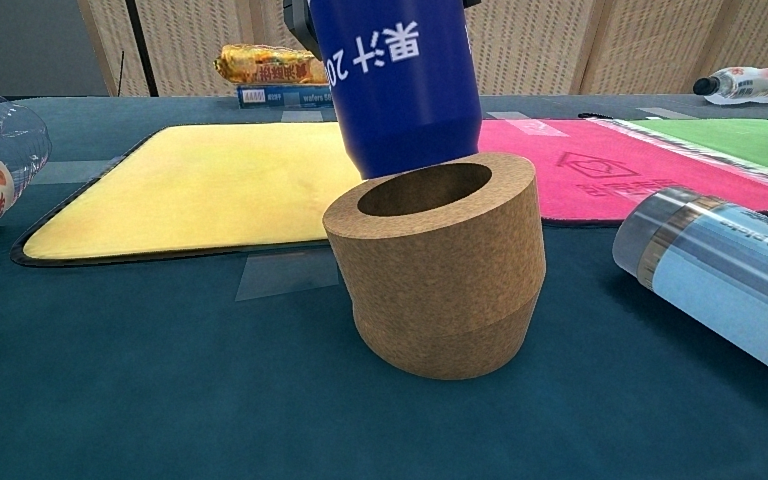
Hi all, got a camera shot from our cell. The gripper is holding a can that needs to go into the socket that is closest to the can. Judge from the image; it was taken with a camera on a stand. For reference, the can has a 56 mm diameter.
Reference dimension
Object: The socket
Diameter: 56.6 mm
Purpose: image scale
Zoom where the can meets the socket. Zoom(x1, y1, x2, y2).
zoom(260, 0, 600, 340)
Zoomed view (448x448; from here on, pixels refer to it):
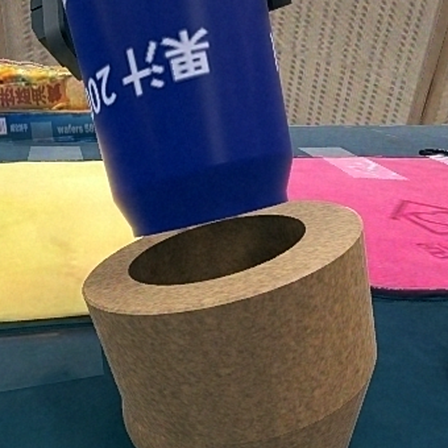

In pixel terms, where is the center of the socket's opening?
[213, 246]

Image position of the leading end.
[209, 219]

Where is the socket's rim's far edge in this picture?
[208, 223]

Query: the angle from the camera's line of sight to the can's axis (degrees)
88 deg

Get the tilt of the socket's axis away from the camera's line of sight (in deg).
73 deg

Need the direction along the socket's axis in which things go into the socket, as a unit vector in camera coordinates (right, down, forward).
[0.27, 0.87, 0.40]

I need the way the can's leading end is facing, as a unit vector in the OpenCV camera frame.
[0.23, 0.95, 0.20]

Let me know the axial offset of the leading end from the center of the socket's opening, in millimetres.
8.0 mm

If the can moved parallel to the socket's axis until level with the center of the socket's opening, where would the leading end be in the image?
[215, 243]

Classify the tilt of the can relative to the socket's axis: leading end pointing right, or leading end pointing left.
left

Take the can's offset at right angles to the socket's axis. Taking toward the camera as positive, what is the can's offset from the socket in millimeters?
-2.5 mm

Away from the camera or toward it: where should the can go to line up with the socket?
Toward it

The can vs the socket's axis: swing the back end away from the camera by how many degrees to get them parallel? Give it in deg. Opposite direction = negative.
-13

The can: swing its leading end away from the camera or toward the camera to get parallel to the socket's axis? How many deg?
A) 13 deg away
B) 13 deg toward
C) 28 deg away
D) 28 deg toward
A

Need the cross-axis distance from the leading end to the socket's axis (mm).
2.6 mm
